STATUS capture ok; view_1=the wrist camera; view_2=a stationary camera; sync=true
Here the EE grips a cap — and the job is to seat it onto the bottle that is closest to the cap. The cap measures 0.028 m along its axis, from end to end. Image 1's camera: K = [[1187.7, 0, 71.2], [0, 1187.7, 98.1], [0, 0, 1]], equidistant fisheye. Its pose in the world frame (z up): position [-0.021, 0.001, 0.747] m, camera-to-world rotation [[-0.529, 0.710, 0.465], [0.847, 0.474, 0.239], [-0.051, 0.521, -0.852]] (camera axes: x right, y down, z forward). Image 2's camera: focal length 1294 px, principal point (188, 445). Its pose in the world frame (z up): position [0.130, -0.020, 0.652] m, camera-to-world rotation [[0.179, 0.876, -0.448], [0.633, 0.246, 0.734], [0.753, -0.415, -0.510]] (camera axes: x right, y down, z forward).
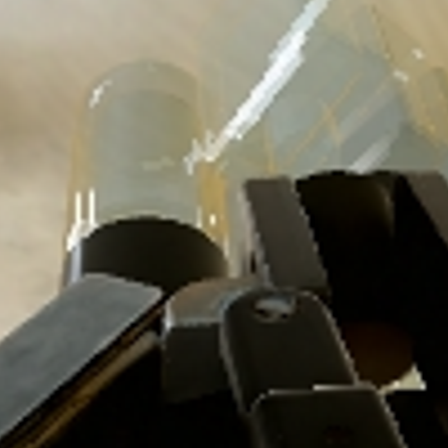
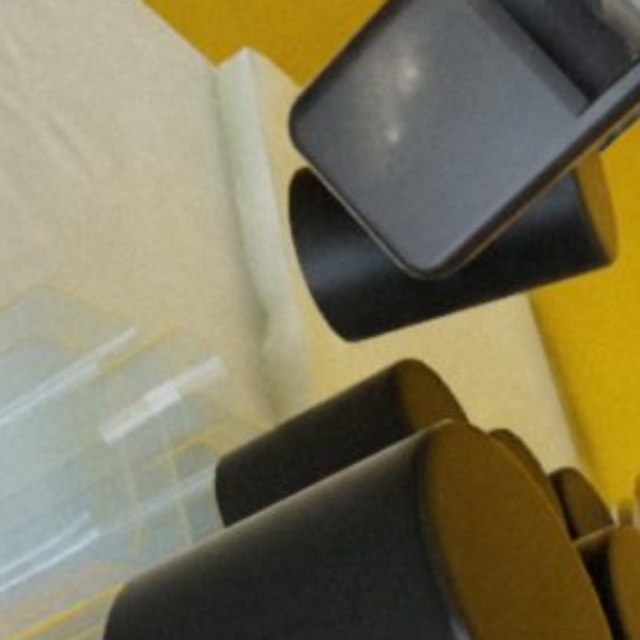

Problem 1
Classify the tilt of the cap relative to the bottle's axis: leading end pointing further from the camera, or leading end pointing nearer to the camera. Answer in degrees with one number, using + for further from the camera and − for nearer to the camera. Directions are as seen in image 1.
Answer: -11.9
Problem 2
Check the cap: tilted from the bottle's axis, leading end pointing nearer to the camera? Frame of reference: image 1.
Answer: yes
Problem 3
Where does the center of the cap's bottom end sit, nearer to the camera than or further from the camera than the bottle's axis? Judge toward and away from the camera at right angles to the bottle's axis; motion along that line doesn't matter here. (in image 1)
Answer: nearer
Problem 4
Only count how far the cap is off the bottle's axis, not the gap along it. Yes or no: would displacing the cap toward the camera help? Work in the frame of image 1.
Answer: No
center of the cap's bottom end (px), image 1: (329, 213)
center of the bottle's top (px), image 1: (306, 160)
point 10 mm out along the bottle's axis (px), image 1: (312, 195)
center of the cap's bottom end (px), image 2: (330, 255)
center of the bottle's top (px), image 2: (200, 376)
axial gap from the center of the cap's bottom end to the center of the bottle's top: 20.3 mm
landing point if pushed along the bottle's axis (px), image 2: (185, 342)
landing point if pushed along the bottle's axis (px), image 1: (313, 140)
